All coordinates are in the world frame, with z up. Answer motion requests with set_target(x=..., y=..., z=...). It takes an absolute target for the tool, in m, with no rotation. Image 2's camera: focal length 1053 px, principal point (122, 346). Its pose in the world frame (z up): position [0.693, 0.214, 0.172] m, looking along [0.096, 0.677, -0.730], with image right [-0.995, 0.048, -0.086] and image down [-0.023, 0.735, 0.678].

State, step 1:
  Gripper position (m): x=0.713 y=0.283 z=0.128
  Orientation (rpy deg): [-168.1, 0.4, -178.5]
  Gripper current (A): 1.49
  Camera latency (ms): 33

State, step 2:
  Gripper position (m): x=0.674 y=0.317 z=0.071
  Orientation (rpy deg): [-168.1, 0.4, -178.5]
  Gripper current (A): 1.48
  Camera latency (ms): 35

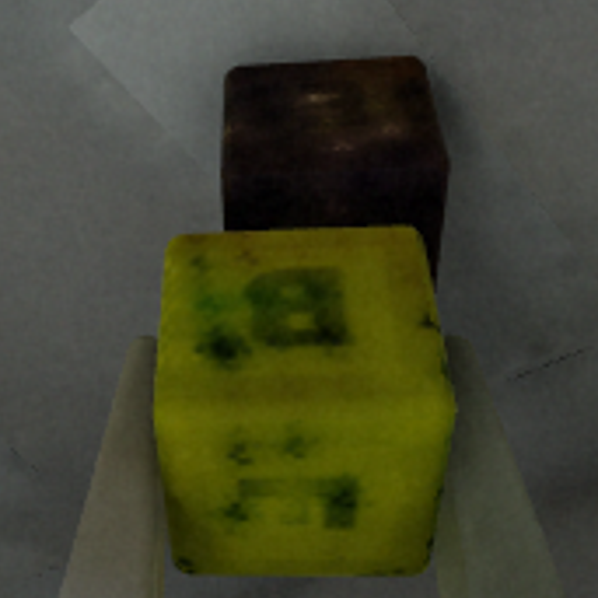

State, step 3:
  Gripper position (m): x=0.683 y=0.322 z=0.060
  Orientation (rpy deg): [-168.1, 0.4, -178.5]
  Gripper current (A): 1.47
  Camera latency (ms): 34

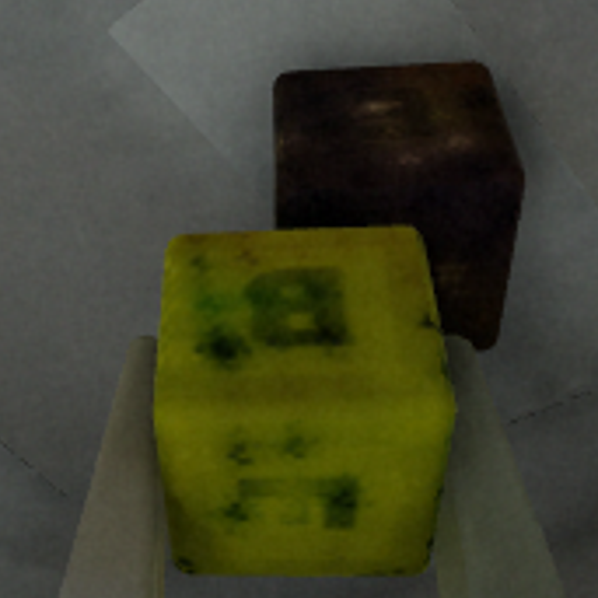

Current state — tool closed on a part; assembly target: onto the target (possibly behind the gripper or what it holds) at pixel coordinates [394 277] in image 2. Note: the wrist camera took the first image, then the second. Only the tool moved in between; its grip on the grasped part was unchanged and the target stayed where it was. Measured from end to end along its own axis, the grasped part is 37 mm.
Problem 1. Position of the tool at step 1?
x=0.713 y=0.283 z=0.128

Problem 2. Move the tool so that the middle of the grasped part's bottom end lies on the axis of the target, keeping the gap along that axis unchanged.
set_target(x=0.667, y=0.321, z=0.060)

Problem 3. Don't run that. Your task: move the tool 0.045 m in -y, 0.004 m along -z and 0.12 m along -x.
set_target(x=0.563, y=0.277, z=0.056)
